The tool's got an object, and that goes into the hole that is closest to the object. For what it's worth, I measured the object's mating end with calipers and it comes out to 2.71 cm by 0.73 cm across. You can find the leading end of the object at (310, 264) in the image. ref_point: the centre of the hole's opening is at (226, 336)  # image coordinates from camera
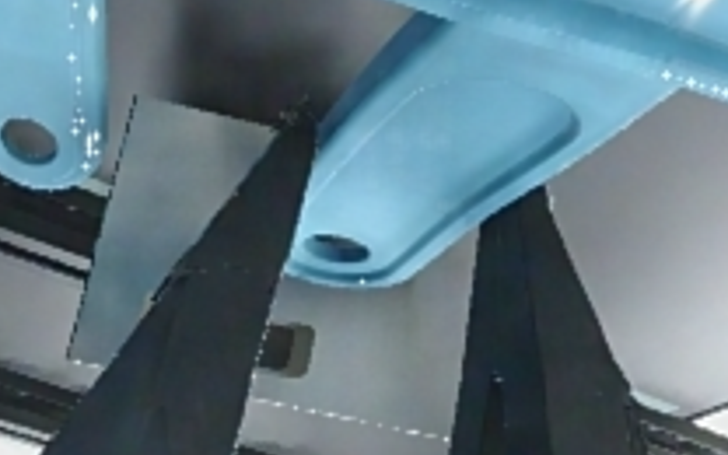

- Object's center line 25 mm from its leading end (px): (362, 217)
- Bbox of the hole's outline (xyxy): [132, 289, 317, 383]
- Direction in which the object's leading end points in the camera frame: [-0.35, 0.37, 0.86]
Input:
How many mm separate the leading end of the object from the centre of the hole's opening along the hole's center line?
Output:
Hard to tell from nearly end-on: roughly 0 to 14 mm. A side view would settle it.
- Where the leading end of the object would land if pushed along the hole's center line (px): (309, 264)
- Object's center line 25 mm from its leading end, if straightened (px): (328, 252)
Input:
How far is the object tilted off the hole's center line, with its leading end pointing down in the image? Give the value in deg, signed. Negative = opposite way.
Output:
+12
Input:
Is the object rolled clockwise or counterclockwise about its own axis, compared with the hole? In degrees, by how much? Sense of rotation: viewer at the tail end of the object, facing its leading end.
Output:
1° clockwise
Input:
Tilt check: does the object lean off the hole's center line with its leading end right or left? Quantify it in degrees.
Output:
12° left
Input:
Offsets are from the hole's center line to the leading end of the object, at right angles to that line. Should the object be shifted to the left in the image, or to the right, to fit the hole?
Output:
It should be shifted to the left.
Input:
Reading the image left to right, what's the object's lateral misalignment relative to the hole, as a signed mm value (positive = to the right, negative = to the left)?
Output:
+14 mm
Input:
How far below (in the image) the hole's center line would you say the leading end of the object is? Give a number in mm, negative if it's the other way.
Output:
-12
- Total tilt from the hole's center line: 17°
